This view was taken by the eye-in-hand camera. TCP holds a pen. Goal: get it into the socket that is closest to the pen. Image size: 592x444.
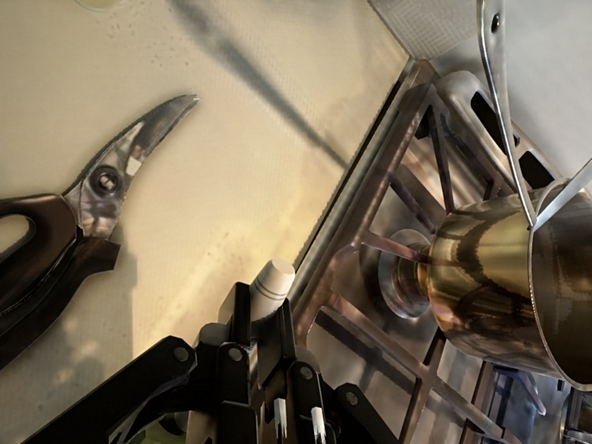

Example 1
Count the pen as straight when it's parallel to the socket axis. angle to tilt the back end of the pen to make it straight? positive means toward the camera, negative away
-26°
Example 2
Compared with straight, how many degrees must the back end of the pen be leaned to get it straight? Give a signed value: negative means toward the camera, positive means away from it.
+26°
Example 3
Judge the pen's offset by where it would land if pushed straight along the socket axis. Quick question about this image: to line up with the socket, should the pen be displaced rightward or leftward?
It should be displaced leftward.
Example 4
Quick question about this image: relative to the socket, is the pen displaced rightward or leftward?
It's displaced rightward.
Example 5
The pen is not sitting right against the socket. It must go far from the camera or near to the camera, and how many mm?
Near to the camera, by 2.3 mm.
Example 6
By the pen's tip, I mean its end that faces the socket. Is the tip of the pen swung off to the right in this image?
Yes.
